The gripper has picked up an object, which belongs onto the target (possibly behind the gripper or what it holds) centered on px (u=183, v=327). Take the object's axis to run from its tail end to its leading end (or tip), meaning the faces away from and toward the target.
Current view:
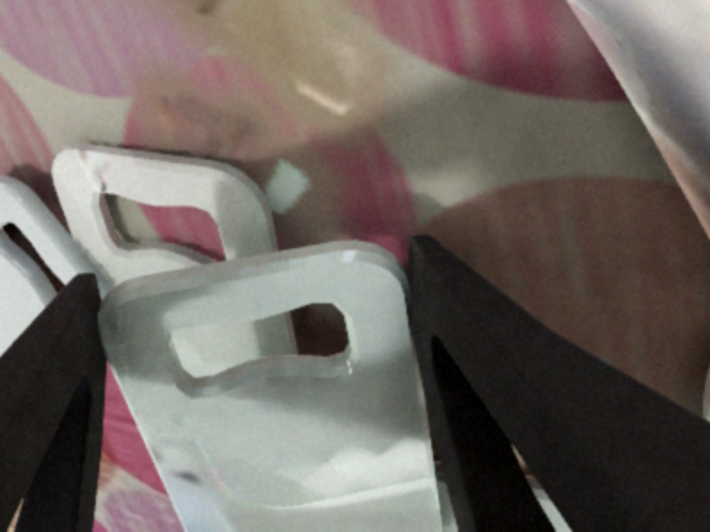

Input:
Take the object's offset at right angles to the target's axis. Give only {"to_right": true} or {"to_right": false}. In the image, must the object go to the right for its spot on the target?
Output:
{"to_right": false}

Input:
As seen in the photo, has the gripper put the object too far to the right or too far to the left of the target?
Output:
It has put it too far to the right.

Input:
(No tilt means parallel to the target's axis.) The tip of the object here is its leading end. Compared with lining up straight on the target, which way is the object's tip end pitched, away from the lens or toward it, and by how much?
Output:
Away from the lens, 13°

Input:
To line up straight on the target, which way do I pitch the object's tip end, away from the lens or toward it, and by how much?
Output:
Toward the lens, 13°

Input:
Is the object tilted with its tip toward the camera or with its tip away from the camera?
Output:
It's tilted 13° with its tip away from the camera.

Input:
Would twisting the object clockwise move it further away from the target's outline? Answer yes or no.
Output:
No

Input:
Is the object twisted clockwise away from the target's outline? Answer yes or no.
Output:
No

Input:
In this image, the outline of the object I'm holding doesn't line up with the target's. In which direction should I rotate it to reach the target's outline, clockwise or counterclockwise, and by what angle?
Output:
Clockwise, 2°.

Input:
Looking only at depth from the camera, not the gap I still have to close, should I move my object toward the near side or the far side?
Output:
Toward the far side.

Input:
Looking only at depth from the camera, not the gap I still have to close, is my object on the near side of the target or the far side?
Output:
It's on the near side.

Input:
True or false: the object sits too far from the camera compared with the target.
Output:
False

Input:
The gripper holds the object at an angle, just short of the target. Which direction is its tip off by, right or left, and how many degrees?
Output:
Left, 25 degrees

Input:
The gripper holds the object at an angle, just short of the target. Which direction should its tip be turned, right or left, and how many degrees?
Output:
Right, 25 degrees

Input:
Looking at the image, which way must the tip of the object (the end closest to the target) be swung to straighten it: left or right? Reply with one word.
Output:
right
